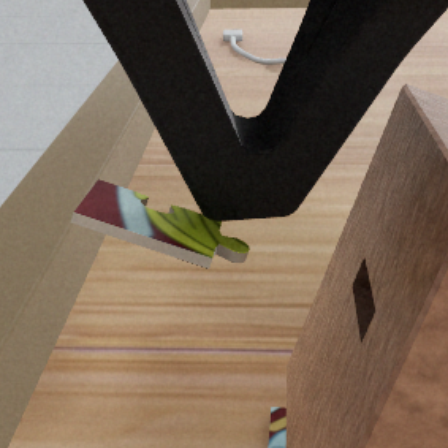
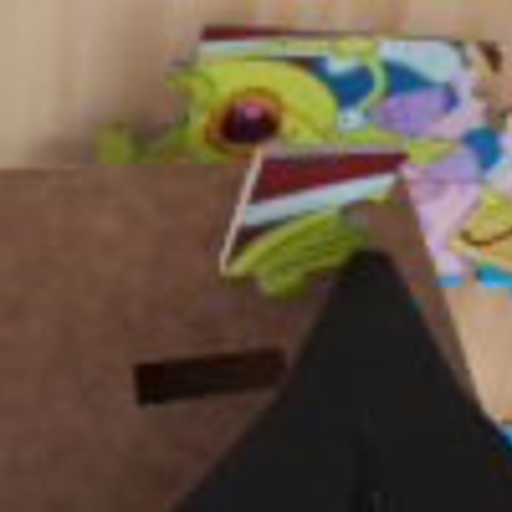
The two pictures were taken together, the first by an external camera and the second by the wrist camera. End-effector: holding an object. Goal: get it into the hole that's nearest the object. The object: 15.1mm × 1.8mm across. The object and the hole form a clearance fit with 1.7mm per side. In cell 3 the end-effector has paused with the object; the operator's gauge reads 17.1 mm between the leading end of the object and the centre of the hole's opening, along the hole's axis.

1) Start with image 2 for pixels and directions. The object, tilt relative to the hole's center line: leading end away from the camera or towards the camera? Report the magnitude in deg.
Towards, 0.7°
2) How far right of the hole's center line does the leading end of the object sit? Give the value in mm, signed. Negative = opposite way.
3
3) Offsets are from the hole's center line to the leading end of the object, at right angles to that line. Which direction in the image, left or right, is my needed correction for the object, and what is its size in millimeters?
Left, 3 mm
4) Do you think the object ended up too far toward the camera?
No
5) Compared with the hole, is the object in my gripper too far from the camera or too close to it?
It's too far from the camera.
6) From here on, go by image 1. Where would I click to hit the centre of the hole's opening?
(363,297)
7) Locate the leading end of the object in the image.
(247,254)
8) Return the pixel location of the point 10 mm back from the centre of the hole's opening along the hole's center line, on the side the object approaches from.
(296,274)
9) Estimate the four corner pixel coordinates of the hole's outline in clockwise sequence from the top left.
(364,256), (375,310), (361,343), (352,285)
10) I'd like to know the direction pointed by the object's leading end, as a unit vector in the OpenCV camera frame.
[0.95, 0.32, 0.03]
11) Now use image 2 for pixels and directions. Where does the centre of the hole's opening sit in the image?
(213,375)
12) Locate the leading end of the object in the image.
(277,287)
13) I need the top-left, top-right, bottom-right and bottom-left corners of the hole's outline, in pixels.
(133,365), (282,346), (290,385), (137,407)
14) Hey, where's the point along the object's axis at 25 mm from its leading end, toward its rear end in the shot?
(335,148)
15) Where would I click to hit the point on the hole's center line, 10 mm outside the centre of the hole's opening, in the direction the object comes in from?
(228,334)
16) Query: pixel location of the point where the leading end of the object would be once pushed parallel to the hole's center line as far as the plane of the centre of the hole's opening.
(247,360)
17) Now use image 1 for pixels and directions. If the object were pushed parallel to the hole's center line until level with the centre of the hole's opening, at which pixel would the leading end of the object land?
(357,292)
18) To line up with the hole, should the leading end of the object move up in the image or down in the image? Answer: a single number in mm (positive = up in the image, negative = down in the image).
0
